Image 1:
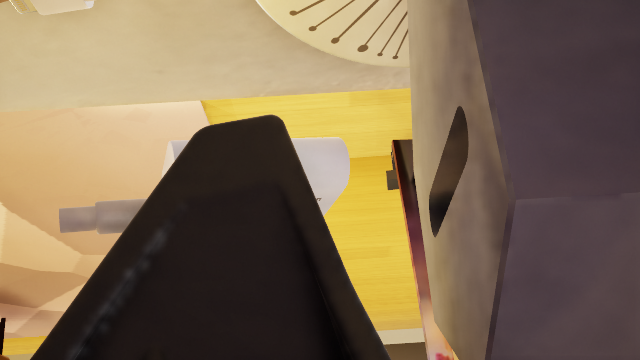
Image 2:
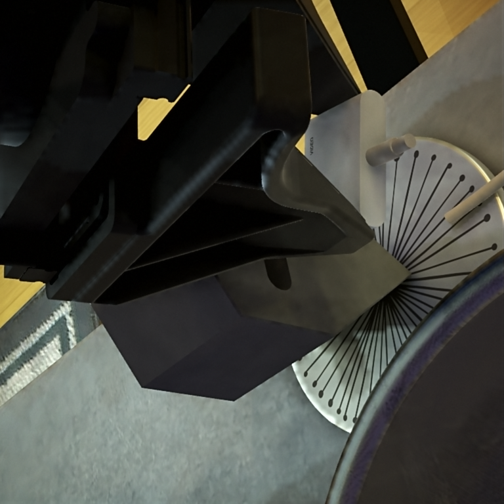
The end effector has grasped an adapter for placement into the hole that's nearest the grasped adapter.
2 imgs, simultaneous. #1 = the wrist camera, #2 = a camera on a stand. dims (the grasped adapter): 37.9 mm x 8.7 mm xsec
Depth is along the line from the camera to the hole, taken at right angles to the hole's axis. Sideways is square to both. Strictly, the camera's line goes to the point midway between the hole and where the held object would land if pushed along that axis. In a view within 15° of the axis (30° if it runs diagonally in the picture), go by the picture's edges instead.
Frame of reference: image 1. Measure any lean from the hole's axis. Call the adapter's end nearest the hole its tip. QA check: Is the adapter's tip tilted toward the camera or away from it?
The tip is tilted 22° away from the camera.
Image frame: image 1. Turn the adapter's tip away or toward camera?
toward
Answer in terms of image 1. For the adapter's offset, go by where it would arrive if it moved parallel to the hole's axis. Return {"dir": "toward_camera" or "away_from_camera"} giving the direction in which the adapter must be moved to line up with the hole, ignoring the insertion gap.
{"dir": "toward_camera"}
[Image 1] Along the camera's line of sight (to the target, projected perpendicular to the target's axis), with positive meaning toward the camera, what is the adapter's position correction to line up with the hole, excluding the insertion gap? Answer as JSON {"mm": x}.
{"mm": 1.9}
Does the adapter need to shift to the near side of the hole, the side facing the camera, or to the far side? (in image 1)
near
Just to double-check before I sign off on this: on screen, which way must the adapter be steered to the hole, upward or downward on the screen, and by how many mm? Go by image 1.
Upward, 2.8 mm
